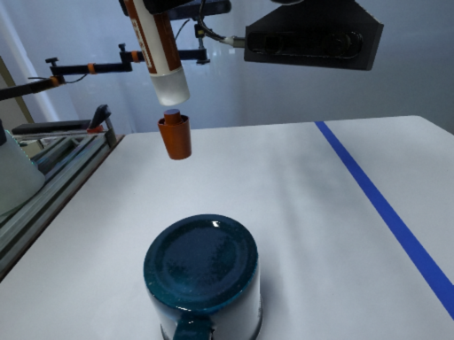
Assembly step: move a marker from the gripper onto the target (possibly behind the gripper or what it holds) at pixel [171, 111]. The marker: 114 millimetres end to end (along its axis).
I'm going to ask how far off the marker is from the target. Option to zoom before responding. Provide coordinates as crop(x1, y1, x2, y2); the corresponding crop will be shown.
crop(130, 60, 240, 170)
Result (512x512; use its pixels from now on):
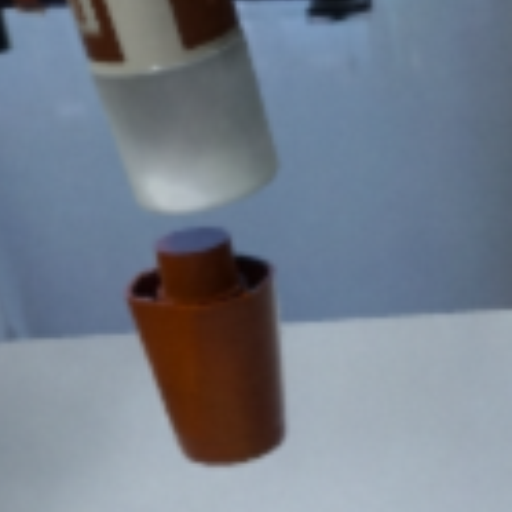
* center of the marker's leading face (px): (208, 183)
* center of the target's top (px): (192, 239)
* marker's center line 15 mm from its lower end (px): (170, 58)
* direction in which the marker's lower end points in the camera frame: [0.16, 0.77, 0.62]
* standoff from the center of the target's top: 5.7 mm
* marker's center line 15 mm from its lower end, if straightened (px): (183, 53)
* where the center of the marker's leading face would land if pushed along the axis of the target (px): (217, 228)
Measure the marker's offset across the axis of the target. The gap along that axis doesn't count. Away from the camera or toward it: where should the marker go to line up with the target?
Toward it
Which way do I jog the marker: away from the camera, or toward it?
toward
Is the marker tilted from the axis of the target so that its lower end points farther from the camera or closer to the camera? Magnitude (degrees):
farther, 4 degrees
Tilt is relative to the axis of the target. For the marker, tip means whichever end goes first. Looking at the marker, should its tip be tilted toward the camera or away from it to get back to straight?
toward
